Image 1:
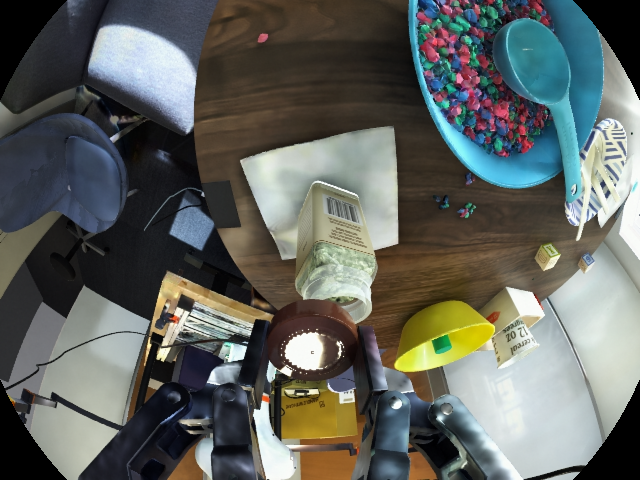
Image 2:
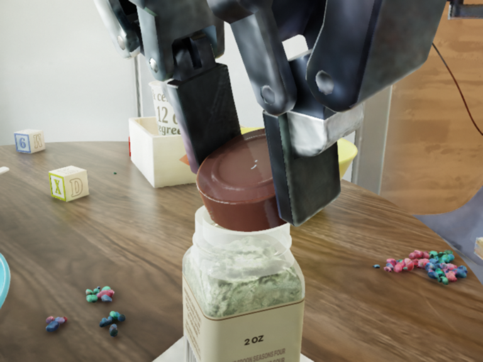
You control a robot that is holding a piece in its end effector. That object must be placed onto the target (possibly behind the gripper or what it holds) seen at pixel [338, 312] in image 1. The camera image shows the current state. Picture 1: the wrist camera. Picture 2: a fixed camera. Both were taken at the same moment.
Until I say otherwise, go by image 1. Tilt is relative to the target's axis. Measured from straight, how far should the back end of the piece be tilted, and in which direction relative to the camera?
24°, away from the camera
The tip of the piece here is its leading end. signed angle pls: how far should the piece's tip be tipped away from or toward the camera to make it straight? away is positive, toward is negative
-24°
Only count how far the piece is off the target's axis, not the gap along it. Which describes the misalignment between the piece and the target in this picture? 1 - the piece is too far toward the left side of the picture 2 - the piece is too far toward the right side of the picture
1
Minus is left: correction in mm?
15 mm
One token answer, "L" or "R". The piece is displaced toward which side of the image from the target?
L
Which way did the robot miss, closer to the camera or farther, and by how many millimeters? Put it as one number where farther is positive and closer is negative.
-4 mm
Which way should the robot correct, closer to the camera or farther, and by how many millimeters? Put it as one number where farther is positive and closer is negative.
+4 mm
